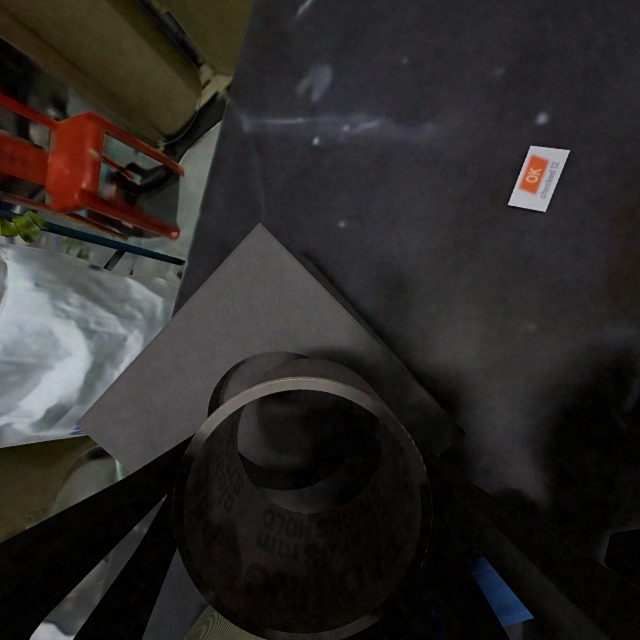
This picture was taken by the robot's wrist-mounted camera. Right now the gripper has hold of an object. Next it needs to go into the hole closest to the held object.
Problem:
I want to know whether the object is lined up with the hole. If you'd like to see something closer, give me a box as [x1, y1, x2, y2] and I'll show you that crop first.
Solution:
[150, 230, 490, 570]
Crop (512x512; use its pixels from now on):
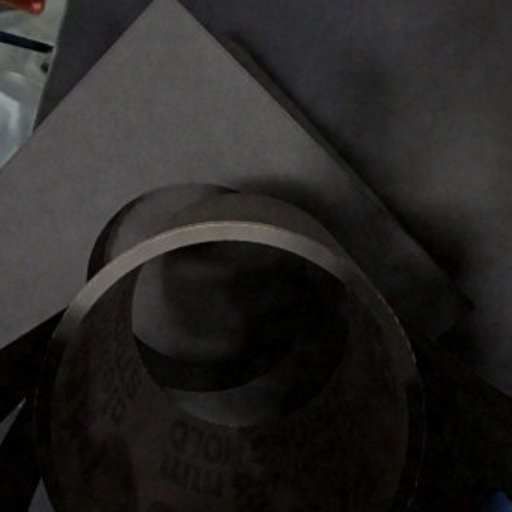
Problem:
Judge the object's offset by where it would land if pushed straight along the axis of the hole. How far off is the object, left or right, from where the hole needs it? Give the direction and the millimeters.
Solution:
17.2 mm right
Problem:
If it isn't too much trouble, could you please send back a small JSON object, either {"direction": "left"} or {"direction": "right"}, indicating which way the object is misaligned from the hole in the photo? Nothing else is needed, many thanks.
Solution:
{"direction": "right"}
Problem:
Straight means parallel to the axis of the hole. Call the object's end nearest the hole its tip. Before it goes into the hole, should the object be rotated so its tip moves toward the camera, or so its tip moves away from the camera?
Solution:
It should be rotated so its tip moves toward the camera.
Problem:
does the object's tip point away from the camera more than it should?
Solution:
yes
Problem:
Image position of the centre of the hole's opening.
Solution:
[197, 291]
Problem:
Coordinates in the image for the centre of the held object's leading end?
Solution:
[240, 314]
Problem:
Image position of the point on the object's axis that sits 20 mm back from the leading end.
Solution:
[236, 346]
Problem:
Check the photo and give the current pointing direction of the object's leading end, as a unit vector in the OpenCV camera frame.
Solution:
[0.01, 0.04, 1.00]
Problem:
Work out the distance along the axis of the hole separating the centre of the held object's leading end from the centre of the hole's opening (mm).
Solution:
10.1
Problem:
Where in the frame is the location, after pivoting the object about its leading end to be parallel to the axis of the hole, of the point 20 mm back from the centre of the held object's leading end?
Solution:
[235, 357]
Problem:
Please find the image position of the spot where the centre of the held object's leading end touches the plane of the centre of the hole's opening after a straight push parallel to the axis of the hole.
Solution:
[242, 297]
